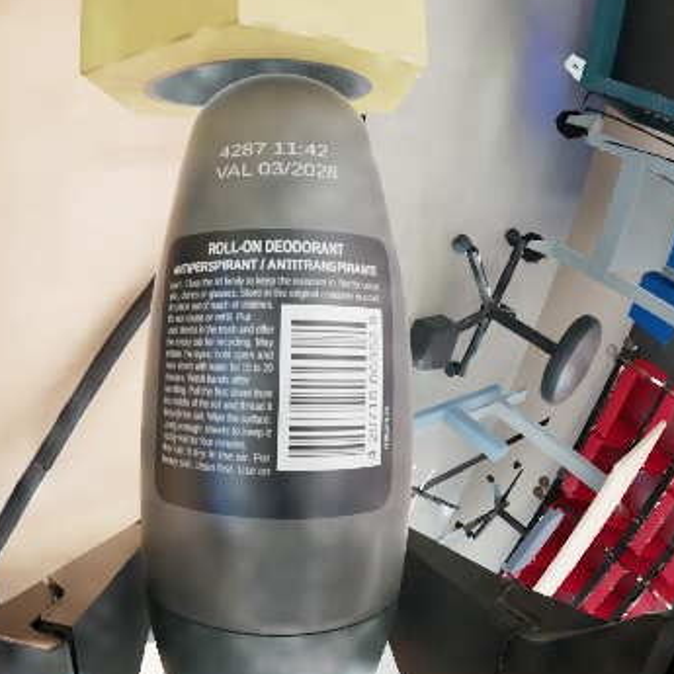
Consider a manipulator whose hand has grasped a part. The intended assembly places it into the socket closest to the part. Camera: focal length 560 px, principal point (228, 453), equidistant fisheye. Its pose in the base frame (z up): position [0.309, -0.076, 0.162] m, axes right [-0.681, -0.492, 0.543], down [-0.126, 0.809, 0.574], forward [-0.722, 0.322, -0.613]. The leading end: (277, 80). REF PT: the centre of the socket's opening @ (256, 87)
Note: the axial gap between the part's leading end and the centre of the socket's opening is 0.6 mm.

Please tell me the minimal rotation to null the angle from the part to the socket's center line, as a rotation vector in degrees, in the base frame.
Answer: [-5, -4, 5]

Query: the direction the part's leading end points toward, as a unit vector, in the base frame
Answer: [0.27, -0.86, -0.44]

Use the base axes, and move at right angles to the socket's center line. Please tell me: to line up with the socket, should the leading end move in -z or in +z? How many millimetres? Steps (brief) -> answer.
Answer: Move right ≈ -3.6 mm, along [-0.63, -0.50, 0.59]
Move away from the camera ≈ 6.1 mm, along [-0.68, -0.02, -0.73]
z: -3.6 × 0.59 + 6.1 × -0.73 = -6.6 mm
Answer: -z, 6.6 mm

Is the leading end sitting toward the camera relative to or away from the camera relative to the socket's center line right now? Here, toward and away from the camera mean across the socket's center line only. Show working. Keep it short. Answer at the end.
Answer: Leading end at (277, 80), socket at (256, 87)
Gap along the axis ≈ 0.6 mm
Pushed straight in, it lands at (277, 77)
Its miss has a component of 10.0 px toward the camera
Scale that way ≈ 1.63 px/mm
Offset = 10.0 / 1.63 = 6.1 mm
Answer: Toward

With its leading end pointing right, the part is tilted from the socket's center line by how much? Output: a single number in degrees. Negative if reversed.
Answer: 0

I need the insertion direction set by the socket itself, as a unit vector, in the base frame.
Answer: [0.38, -0.86, -0.33]

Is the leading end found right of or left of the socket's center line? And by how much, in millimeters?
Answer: Right, 3.6 mm

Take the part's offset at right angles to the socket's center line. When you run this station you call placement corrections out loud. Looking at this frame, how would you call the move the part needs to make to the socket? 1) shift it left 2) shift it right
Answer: 1

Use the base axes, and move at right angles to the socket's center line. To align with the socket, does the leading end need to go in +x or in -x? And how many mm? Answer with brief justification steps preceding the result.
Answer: Move right ≈ -3.6 mm, along [-0.63, -0.50, 0.59]
Move away from the camera ≈ 6.1 mm, along [-0.68, -0.02, -0.73]
x: -3.6 × -0.63 + 6.1 × -0.68 = -1.9 mm
Answer: -x, 1.9 mm

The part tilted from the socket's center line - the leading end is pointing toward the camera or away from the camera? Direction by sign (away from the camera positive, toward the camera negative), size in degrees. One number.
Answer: 9

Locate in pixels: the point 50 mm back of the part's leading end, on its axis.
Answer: (277, 375)

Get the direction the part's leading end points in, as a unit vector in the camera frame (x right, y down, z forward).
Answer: [0.01, -0.98, -0.20]

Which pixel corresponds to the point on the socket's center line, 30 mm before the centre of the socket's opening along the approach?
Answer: (258, 249)

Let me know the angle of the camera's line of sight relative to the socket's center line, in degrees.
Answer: 73°

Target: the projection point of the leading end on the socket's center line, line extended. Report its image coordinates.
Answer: (256, 90)
